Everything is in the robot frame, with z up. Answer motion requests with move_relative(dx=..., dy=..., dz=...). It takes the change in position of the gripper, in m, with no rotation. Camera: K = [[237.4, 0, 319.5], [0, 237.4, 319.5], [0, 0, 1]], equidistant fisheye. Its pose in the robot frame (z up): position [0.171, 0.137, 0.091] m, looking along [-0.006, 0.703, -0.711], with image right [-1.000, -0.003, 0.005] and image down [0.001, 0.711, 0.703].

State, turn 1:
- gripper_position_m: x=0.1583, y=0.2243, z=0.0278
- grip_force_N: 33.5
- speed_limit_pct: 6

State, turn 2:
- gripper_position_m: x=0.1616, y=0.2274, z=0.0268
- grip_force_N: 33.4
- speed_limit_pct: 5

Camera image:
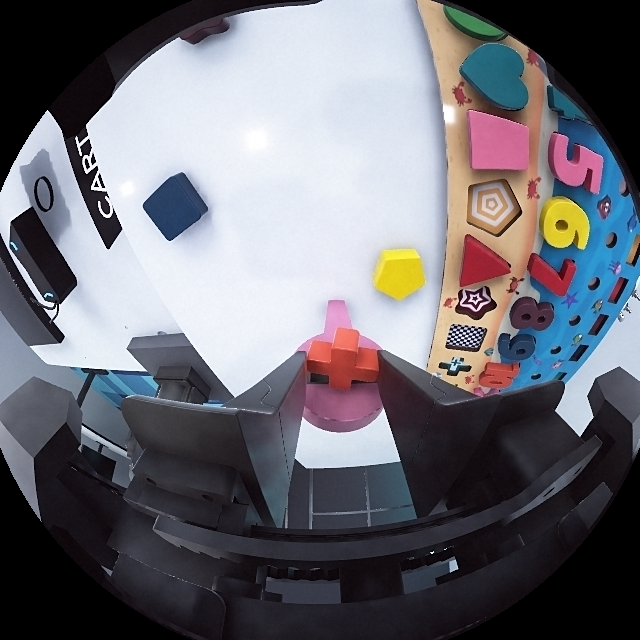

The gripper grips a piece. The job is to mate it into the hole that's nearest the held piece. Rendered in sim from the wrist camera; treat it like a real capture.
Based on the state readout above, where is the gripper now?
x=0.1616, y=0.2274, z=0.0268
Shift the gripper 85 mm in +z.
move_relative(dx=0.0000, dy=0.0000, dz=0.0850)
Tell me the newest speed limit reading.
5%
